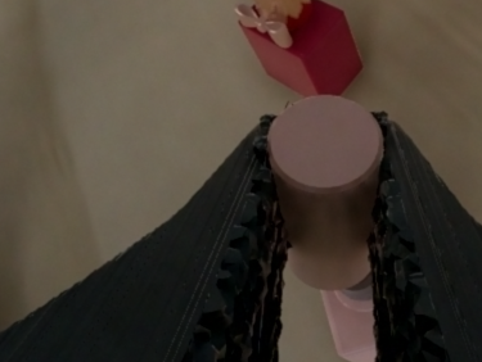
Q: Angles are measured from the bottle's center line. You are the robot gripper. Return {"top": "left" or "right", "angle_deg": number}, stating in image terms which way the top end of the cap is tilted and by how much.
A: {"top": "right", "angle_deg": 13}
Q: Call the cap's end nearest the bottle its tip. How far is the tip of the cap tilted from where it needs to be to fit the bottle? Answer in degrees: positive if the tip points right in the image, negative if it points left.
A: -13°
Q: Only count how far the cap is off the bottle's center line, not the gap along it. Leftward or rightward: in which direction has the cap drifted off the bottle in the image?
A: Leftward
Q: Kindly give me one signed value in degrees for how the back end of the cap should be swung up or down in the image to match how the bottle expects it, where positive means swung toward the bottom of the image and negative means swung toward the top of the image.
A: +2°
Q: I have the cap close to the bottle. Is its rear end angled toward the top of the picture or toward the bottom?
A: Top
